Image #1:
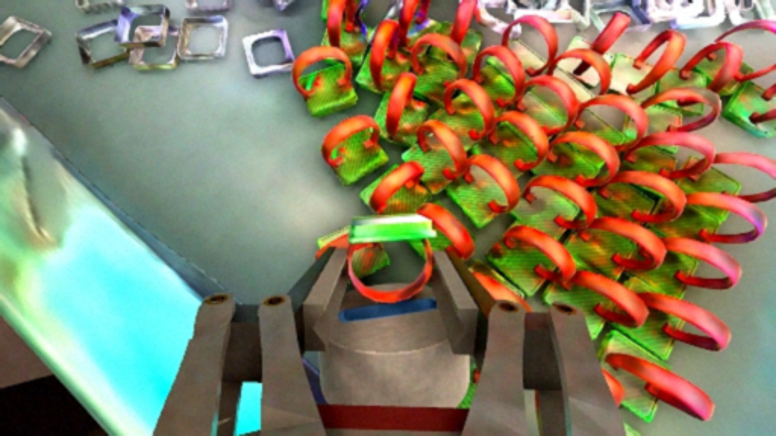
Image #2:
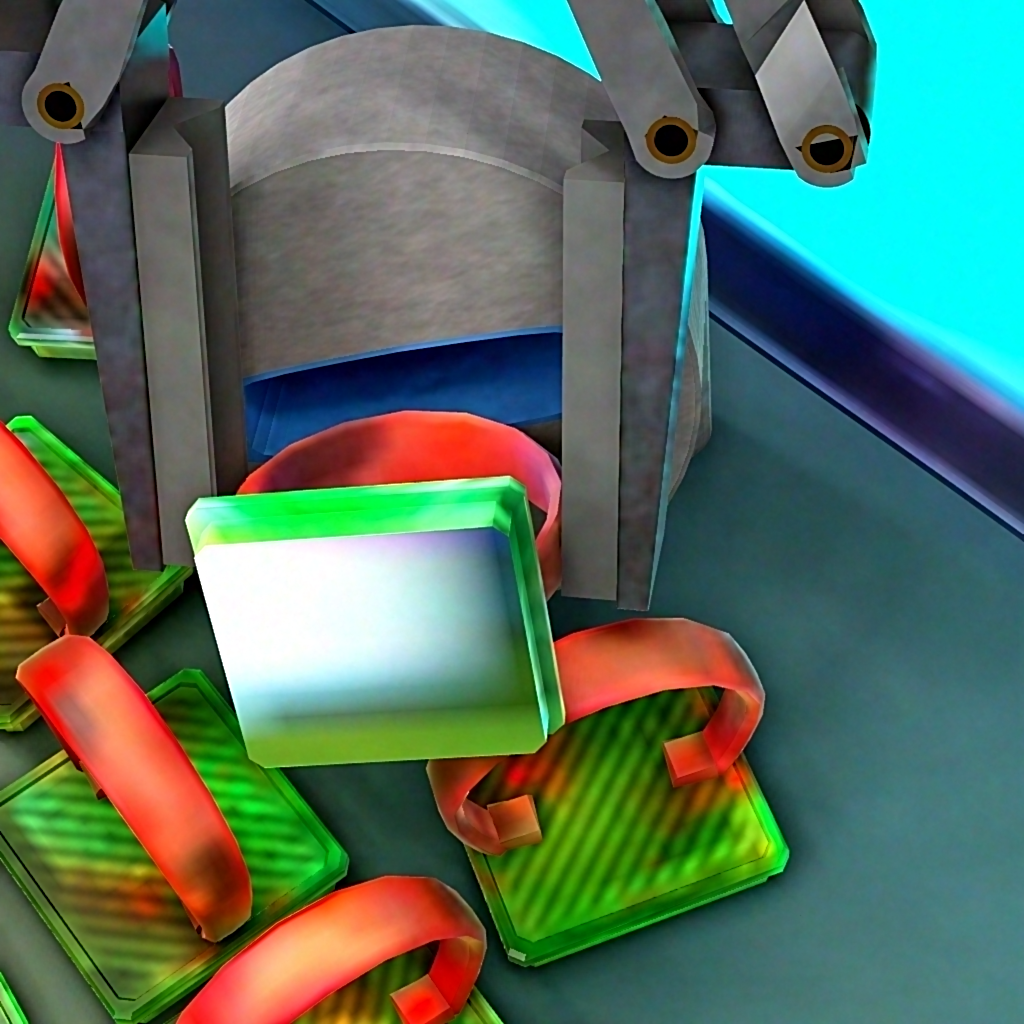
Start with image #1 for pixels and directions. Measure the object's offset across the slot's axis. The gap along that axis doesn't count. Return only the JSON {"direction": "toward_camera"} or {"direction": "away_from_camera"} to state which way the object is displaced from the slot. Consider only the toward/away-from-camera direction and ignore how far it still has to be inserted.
{"direction": "away_from_camera"}
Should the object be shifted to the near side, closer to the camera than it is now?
Yes
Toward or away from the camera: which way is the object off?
Away from the camera
